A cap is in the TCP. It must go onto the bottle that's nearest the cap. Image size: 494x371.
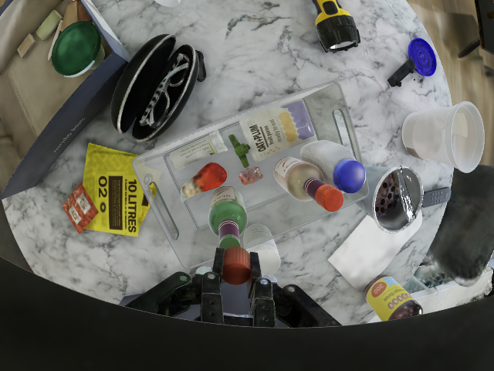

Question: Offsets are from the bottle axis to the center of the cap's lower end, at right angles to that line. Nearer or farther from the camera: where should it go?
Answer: farther
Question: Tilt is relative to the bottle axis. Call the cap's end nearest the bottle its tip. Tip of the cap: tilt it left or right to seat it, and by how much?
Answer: Left by 4°
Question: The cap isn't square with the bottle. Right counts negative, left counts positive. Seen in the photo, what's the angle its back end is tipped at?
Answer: 4°
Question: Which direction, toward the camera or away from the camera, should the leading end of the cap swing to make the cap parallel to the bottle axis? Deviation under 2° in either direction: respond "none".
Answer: Away
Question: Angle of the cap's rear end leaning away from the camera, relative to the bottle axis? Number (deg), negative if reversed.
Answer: 7
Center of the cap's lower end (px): (235, 258)
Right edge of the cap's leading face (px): (250, 257)
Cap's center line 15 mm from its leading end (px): (235, 269)
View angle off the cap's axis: 36°
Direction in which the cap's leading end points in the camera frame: [-0.03, -0.33, 0.94]
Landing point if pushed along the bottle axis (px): (234, 240)
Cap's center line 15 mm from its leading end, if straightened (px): (237, 267)
